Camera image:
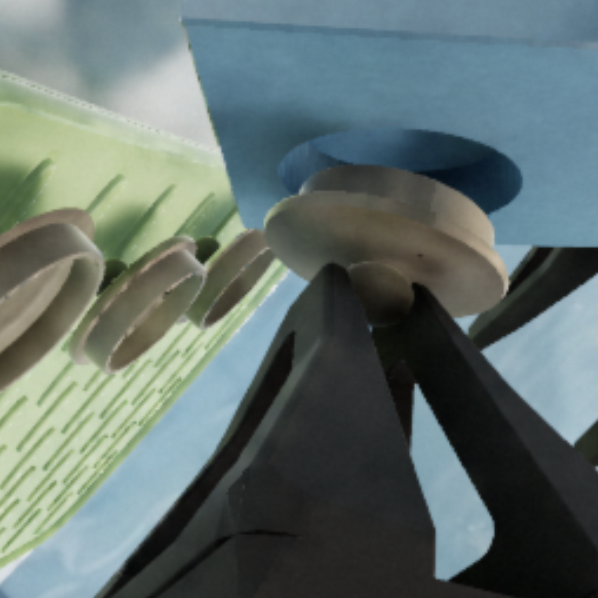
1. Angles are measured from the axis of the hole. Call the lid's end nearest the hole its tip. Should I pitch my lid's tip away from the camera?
No.
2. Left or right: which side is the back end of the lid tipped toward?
Left
